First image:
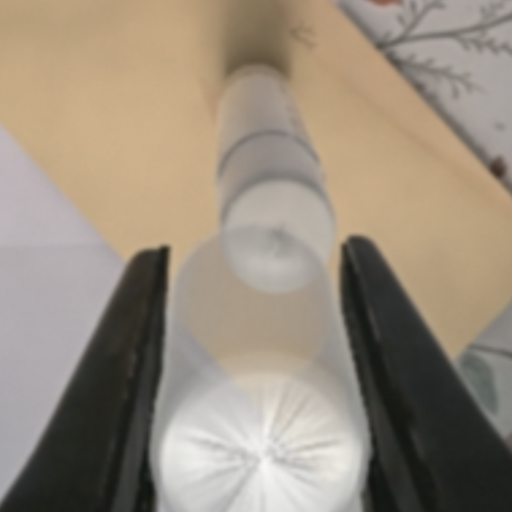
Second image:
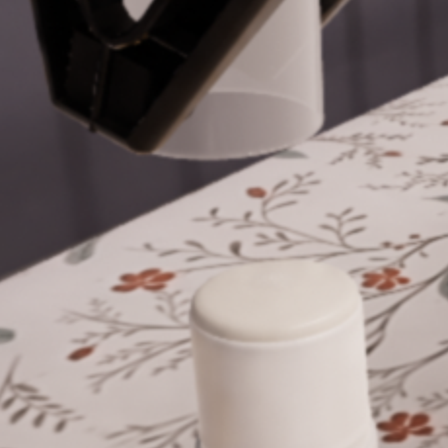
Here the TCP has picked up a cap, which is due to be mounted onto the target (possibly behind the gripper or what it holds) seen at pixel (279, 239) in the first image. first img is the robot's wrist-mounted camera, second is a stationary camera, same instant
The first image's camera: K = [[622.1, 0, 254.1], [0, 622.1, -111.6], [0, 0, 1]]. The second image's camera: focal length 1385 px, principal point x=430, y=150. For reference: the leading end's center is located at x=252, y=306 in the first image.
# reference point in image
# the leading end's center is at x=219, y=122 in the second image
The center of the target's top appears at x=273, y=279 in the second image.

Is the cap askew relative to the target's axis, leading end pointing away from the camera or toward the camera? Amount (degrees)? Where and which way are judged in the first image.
3° toward
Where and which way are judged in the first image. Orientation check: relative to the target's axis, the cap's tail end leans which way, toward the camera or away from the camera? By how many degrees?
3° away
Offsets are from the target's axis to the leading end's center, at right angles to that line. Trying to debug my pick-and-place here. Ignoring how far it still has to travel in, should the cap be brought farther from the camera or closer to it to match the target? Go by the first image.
Farther
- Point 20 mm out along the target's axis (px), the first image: x=290, y=303
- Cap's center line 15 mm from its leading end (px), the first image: x=257, y=385
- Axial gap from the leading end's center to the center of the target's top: 23.8 mm
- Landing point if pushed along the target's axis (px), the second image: x=235, y=296
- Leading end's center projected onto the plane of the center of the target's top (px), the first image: x=247, y=229
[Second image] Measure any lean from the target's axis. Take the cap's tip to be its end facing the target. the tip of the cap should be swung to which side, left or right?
right
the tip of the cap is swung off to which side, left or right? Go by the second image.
left
